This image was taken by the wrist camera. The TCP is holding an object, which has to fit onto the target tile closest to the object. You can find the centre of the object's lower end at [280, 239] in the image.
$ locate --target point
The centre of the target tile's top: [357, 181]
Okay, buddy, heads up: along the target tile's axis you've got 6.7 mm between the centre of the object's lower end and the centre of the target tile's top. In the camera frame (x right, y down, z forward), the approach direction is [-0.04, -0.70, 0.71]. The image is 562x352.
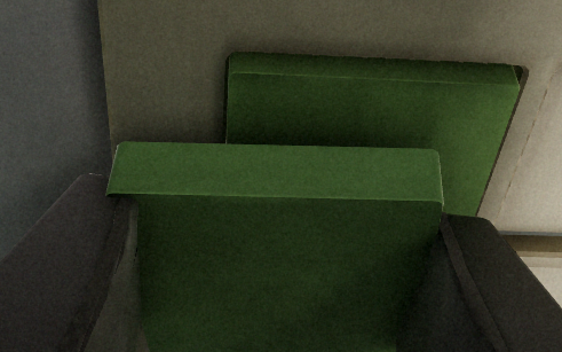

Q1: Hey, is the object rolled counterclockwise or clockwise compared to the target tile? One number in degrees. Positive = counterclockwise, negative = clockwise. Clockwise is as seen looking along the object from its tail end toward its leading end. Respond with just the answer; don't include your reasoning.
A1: 5

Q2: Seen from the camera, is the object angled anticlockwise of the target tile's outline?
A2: Yes

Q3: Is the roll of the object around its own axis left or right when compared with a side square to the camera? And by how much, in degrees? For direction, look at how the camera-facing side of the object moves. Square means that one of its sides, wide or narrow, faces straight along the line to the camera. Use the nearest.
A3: 3 deg left

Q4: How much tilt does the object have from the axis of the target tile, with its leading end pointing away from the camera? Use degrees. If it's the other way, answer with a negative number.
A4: -3

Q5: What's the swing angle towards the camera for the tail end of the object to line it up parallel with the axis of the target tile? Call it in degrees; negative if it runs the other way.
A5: 3
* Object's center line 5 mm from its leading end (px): [277, 287]
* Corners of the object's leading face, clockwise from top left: [116, 139], [439, 147], [409, 317], [158, 310]
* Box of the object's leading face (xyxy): [116, 139, 439, 317]
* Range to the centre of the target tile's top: 7.9 cm
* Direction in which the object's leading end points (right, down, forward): [0.03, -0.74, 0.67]
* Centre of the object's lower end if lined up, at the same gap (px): [363, 236]
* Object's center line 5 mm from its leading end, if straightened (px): [281, 285]
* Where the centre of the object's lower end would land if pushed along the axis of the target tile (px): [279, 184]
